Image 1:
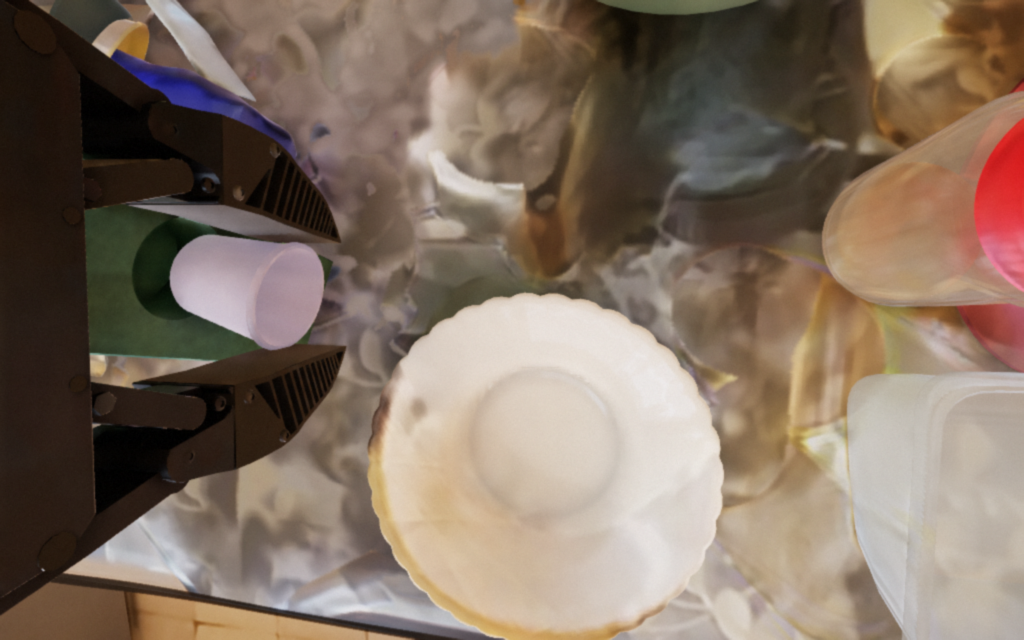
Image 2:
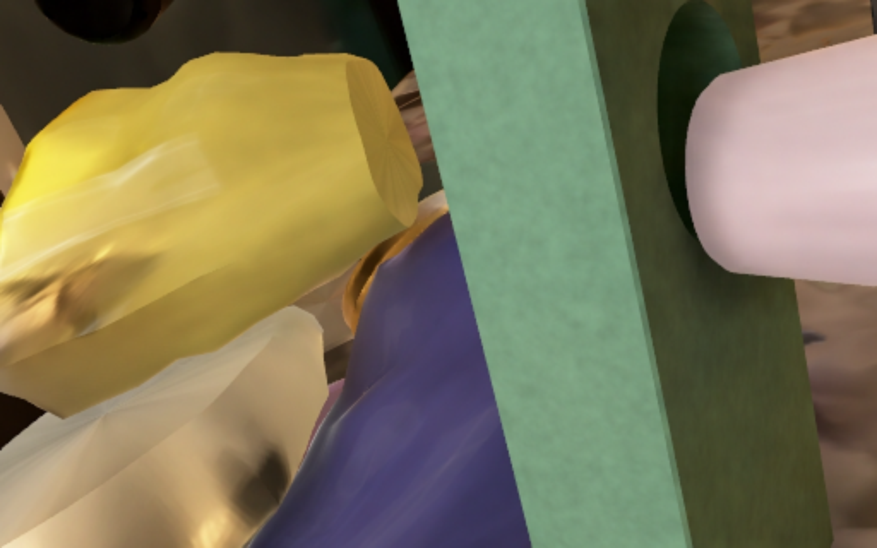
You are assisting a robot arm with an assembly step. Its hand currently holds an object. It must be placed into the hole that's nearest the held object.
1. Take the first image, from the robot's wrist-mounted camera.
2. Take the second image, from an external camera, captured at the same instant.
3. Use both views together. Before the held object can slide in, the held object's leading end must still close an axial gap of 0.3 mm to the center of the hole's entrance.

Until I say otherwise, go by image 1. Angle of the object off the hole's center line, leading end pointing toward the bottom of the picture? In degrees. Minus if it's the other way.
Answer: -1
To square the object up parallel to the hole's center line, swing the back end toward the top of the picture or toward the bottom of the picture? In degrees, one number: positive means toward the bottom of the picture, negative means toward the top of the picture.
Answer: -1
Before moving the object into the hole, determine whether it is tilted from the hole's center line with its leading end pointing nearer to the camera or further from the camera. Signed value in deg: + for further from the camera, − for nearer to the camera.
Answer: 0
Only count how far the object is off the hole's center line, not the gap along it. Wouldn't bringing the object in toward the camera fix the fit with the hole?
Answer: Yes
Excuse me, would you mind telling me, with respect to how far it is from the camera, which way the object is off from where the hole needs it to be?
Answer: Too far from the camera
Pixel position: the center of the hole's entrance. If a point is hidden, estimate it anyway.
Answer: [184, 269]
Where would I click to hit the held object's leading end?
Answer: [202, 273]
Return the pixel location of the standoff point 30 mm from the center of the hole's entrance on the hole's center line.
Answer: [257, 288]
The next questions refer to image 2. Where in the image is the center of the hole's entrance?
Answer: [709, 125]
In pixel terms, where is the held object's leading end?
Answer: [721, 174]
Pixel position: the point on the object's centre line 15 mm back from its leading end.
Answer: [820, 166]
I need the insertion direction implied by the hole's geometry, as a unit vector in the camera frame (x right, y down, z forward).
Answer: [-0.81, 0.03, 0.59]
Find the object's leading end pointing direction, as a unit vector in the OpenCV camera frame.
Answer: [-0.81, 0.02, 0.59]
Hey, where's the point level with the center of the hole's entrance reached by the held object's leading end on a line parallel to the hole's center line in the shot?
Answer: [719, 174]
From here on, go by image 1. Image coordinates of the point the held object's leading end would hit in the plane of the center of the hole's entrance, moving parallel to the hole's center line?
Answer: [202, 273]
